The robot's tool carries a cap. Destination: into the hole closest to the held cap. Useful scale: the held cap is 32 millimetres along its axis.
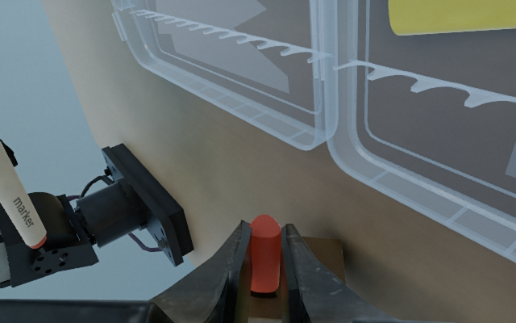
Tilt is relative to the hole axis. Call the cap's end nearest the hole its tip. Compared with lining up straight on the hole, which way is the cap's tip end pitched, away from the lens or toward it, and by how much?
Toward the lens, 10°

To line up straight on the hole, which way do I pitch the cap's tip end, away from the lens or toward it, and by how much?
Away from the lens, 10°

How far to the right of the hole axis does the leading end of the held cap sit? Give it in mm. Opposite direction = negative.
0.0

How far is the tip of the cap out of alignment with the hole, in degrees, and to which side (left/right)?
7 degrees, right

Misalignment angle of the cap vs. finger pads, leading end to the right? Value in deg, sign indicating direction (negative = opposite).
0

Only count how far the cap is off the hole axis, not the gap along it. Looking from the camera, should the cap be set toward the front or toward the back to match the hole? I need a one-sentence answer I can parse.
It should be set toward the back.

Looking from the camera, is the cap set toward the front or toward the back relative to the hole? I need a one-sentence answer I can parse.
It is set toward the front.

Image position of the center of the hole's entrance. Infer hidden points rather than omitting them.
(263, 279)

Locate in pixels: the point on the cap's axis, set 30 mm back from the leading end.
(264, 230)

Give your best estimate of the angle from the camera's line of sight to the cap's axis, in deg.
35 deg

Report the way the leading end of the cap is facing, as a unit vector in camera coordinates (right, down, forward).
[0.00, 0.79, 0.61]

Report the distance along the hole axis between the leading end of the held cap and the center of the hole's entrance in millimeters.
6.3 mm

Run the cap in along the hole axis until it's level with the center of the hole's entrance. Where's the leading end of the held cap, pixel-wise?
(261, 287)

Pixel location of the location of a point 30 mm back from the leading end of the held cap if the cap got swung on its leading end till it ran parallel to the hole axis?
(271, 244)
